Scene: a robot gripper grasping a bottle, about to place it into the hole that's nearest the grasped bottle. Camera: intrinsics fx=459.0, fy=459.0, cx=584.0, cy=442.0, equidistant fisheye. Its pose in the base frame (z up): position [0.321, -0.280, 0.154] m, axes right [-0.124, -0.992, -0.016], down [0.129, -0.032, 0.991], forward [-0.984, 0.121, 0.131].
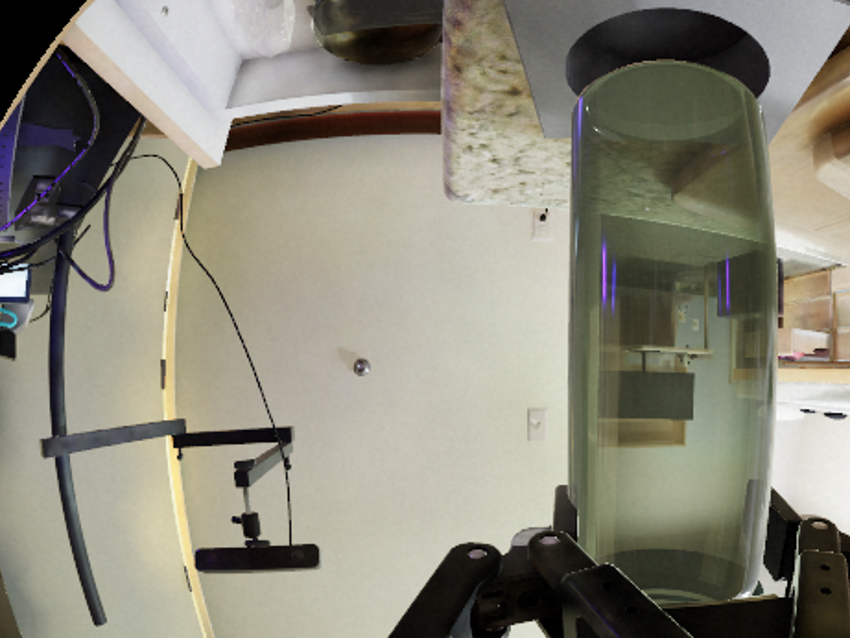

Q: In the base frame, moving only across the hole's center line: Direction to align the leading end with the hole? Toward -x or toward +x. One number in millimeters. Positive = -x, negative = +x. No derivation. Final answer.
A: -13.7
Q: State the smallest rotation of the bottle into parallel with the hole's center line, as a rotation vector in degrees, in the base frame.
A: [0, 1, 0]
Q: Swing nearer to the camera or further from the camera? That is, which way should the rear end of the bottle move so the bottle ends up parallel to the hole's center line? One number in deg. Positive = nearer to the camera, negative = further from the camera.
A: 1
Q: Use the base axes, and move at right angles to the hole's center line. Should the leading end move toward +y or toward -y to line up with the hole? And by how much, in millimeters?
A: -y, 0.1 mm
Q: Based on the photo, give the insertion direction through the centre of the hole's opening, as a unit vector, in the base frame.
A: [0.00, 0.00, -1.00]
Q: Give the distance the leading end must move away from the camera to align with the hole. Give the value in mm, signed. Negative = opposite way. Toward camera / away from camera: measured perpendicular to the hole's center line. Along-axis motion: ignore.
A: -13.6
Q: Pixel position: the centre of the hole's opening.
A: (667, 75)
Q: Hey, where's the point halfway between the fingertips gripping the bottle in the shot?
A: (660, 500)
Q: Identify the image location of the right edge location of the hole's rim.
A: (769, 79)
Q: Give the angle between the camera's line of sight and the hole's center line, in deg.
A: 52°
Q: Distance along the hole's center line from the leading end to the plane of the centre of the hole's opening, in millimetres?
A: 5.1 mm
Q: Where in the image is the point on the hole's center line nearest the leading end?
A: (668, 86)
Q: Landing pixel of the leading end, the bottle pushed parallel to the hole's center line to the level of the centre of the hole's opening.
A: (666, 96)
